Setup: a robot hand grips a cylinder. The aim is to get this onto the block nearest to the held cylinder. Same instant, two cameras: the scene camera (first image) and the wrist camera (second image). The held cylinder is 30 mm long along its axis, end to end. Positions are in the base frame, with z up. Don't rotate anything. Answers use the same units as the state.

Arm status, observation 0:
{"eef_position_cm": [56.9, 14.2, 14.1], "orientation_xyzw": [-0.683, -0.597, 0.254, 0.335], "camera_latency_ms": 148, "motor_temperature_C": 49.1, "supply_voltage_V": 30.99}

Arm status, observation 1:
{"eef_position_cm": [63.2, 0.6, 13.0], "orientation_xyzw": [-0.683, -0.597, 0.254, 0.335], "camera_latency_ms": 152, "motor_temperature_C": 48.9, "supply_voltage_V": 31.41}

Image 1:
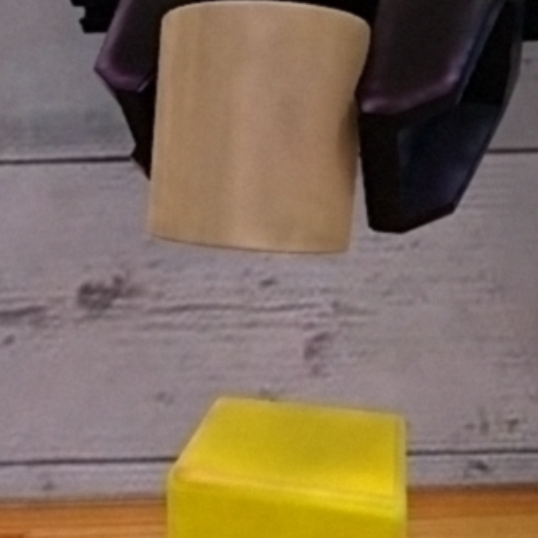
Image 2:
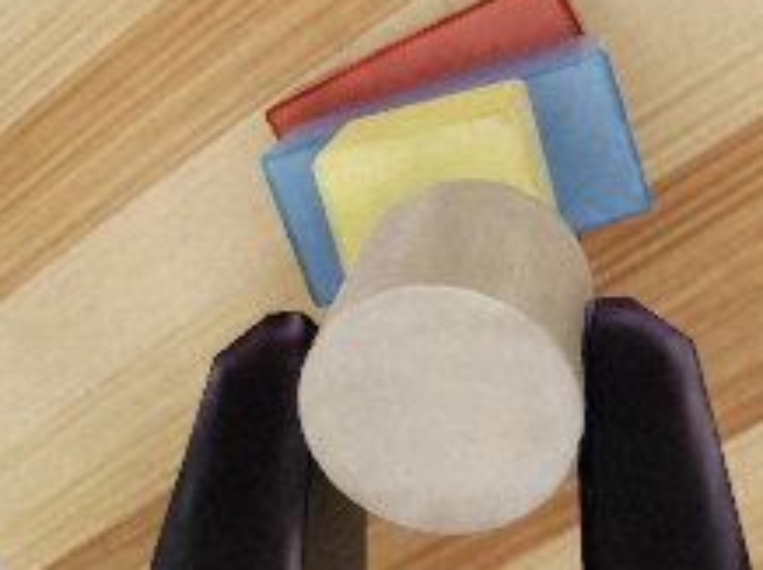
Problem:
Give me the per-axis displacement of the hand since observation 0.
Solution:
[6.3, -13.6, -1.1]
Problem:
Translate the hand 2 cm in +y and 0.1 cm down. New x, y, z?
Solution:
[63.2, 2.6, 12.9]
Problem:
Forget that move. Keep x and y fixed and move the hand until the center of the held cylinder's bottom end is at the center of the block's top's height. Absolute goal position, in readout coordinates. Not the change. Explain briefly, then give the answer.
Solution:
Now at [63.2, 0.6, 13.0]
Move by [0.0, 0.0, -2.8]
x: 63.2 + 0.0 = 63.2
y: 0.6 + 0.0 = 0.6
z: 13.0 - 2.8 = 10.2
So: [63.2, 0.6, 10.2]
